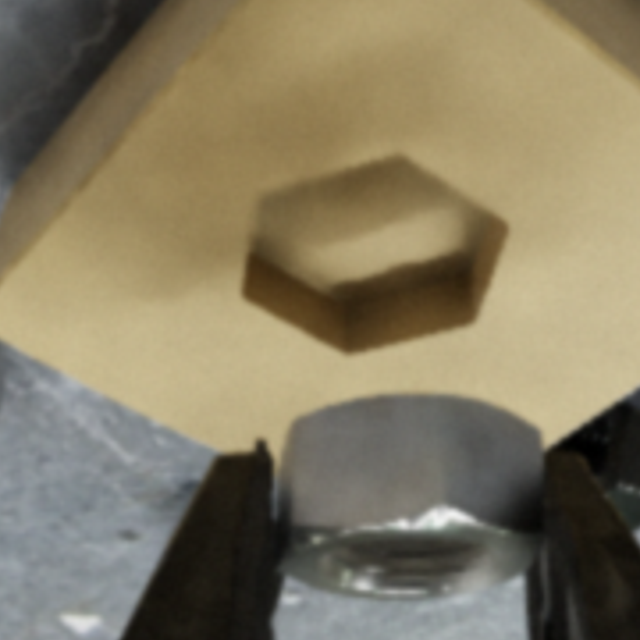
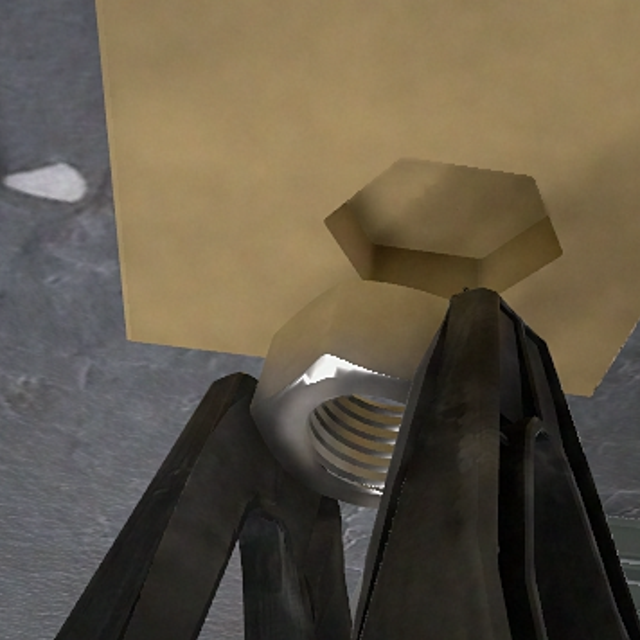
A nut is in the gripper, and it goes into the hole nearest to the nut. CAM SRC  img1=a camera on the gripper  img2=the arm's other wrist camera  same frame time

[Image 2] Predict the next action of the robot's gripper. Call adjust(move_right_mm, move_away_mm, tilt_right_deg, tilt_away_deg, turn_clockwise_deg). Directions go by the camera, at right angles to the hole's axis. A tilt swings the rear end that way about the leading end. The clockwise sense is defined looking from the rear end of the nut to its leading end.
adjust(5.6, 3.2, 7, 10, 0)
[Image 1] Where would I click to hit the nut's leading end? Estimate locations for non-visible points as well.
(405, 442)
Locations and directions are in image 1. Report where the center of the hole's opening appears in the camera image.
(371, 263)
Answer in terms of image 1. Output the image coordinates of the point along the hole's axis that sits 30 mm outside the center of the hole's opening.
(374, 500)
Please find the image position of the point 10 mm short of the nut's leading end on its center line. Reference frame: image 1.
(409, 538)
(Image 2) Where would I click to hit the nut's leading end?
(392, 357)
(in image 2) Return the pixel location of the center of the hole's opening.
(445, 237)
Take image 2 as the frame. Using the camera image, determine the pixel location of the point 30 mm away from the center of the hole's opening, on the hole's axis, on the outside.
(438, 455)
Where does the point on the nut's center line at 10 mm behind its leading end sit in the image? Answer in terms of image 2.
(376, 426)
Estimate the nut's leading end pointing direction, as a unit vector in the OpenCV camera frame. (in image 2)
[0.15, -0.75, 0.64]
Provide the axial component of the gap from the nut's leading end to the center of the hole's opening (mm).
19.6
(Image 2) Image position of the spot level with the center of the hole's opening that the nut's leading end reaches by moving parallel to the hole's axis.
(400, 219)
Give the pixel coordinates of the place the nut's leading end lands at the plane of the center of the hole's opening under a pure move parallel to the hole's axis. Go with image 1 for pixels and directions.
(400, 299)
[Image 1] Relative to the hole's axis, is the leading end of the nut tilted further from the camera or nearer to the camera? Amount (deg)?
12.0° nearer
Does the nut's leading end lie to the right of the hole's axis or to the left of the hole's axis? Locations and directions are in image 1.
right
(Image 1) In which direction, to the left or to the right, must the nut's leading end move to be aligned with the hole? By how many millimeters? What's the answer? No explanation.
2.9 mm left
